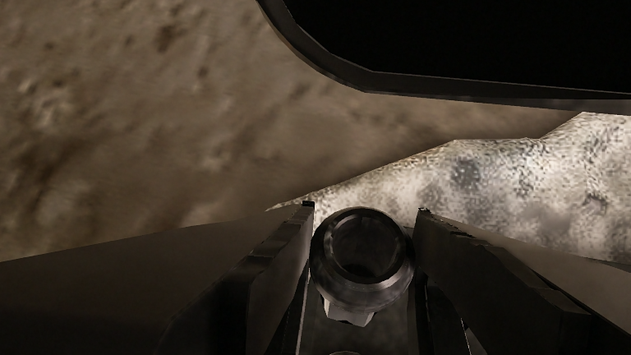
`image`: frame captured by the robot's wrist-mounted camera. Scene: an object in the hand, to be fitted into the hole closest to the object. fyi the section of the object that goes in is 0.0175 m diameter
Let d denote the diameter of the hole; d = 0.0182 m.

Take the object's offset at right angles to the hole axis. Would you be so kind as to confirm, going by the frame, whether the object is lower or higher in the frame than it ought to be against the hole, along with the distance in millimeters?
Lower, 2.6 mm

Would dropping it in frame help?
No

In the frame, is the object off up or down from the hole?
down

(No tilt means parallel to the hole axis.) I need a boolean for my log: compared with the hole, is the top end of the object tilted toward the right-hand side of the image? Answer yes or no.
yes

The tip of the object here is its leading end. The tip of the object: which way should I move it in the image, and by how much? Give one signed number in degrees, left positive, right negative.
-3.9°

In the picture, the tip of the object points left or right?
left

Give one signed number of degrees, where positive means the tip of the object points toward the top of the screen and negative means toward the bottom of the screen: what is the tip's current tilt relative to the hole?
-13.0
